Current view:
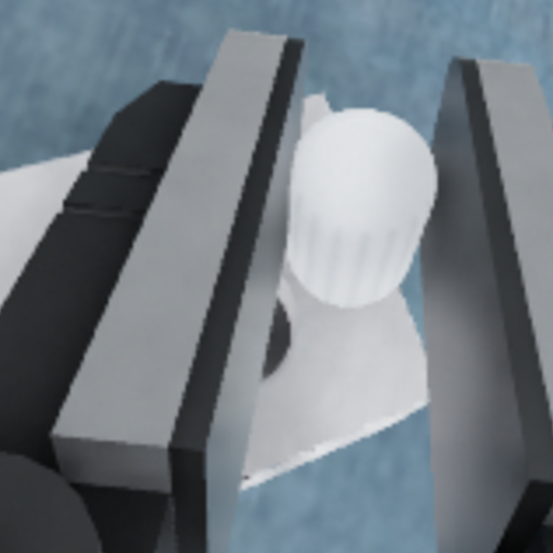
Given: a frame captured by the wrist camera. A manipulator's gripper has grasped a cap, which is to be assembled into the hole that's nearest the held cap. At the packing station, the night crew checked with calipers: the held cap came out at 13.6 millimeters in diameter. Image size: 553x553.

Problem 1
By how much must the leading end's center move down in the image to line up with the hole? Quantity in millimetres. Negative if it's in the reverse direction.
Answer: 2.3
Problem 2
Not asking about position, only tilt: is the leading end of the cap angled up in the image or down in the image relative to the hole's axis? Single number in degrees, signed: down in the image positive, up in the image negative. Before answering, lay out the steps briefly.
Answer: Leading end at (348, 250)
10 mm back along its center line: (357, 206)
If it were straight, that would be at (362, 217)
The difference has a component of 10.5 px up in the image
At about 9.65 px/mm, that's 10.5 / 9.65 = 1.1 mm
Its tail end leans asin(1.1 / 10) = 6° that way, so its leading end points down in the image
Answer: 6
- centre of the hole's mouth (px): (228, 319)
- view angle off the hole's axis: 13 degrees
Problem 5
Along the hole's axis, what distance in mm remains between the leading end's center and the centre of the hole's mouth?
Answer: Unclear when looking along the axis: roughly 18 to 29 mm. A look from the side would settle it.
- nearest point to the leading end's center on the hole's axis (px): (227, 264)
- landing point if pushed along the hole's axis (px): (323, 306)
